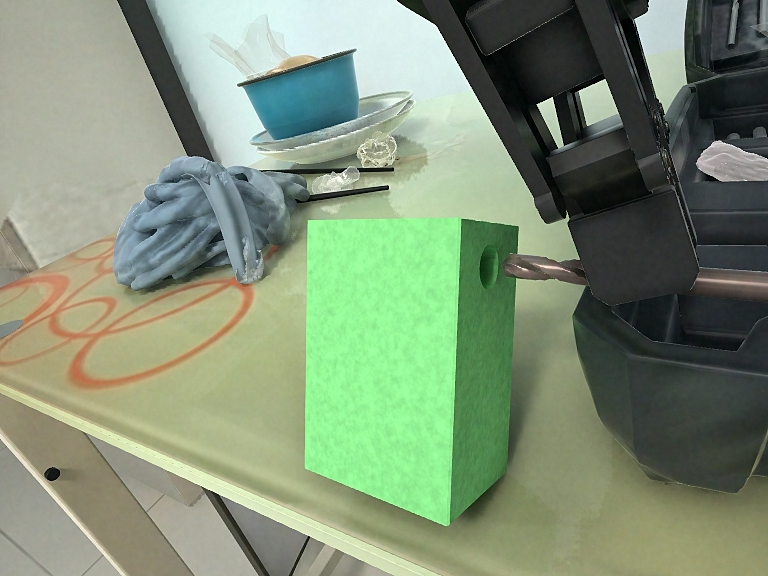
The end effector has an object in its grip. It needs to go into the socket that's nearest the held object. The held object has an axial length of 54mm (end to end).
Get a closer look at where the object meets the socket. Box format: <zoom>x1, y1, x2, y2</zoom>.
<zoom>450, 160, 630, 340</zoom>
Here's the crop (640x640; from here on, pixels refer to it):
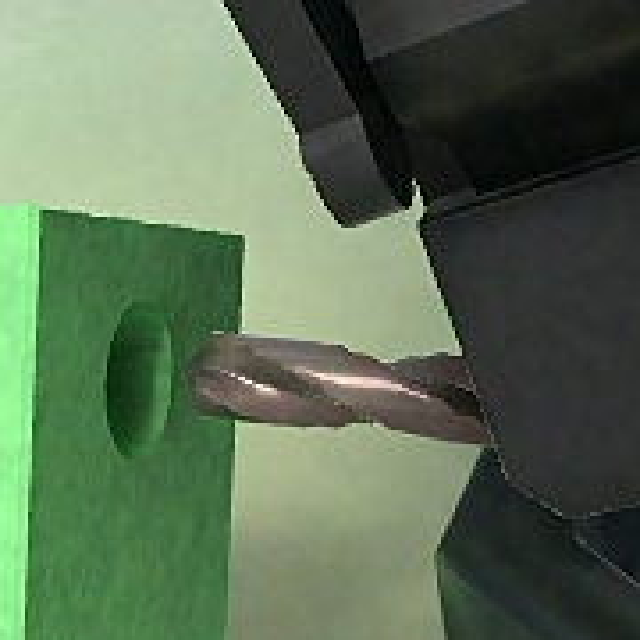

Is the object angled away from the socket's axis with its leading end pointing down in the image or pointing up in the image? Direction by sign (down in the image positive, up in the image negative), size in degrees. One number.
-2.3

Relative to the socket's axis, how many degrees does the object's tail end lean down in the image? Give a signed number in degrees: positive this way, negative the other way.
2.3

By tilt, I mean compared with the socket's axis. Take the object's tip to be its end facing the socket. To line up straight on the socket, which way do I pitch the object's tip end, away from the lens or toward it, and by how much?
Away from the lens, 7.3°

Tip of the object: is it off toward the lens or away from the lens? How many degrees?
Toward the lens, 7.3°

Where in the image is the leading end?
(180, 374)

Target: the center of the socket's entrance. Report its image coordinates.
(139, 379)

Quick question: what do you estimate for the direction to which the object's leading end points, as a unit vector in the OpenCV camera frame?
[-0.87, -0.11, 0.48]

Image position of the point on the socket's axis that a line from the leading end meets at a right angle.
(176, 381)

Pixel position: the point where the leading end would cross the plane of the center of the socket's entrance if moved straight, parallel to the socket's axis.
(144, 372)
